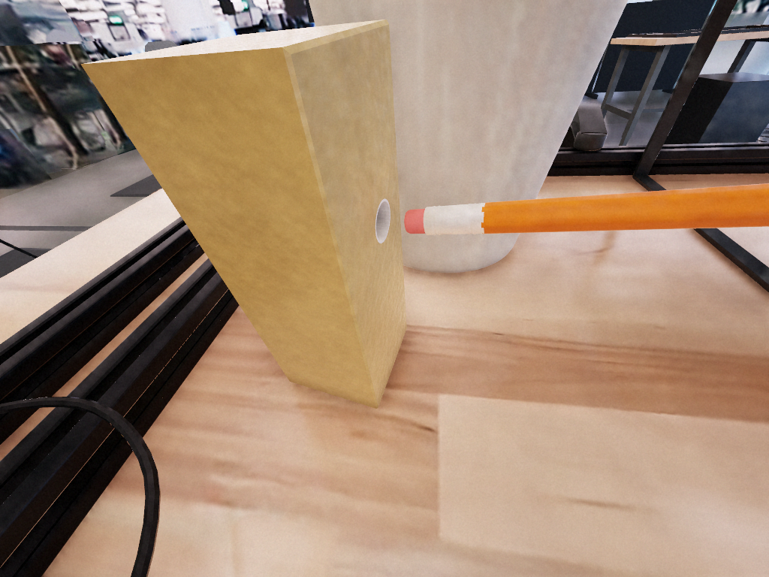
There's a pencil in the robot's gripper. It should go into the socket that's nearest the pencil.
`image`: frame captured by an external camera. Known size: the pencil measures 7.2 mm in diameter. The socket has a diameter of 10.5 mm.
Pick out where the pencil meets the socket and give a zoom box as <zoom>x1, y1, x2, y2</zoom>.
<zoom>340, 170, 520, 350</zoom>
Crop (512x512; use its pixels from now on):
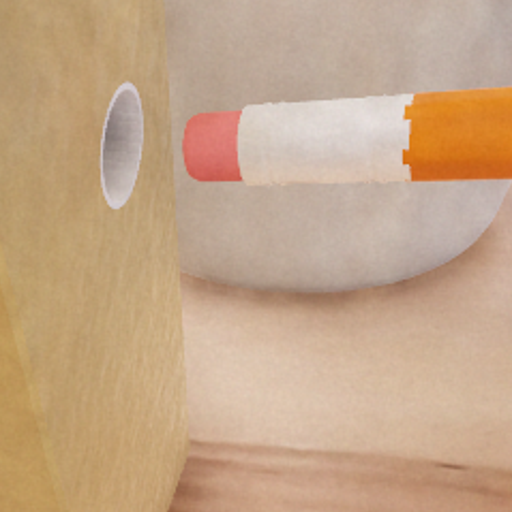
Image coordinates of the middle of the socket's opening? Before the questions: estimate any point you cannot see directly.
(122, 146)
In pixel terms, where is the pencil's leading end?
(190, 148)
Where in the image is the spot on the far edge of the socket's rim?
(140, 148)
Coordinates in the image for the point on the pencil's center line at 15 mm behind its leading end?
(357, 140)
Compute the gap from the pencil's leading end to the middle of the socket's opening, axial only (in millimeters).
6.5
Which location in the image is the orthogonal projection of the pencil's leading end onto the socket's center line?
(189, 154)
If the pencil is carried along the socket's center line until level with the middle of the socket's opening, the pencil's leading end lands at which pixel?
(123, 141)
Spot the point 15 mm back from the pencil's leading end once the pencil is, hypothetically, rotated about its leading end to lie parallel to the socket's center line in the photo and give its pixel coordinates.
(357, 166)
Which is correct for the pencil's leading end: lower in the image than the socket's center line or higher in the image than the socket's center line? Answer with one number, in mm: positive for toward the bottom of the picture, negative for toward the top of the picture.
-0.5
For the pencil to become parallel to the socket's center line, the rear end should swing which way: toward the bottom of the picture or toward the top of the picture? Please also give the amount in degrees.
8° down
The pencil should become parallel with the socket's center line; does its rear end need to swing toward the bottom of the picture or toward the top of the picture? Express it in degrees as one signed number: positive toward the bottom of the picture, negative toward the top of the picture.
8
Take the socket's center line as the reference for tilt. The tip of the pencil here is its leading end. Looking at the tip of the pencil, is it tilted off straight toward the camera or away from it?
Away
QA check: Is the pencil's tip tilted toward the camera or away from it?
The tip is tilted 6° away from the camera.
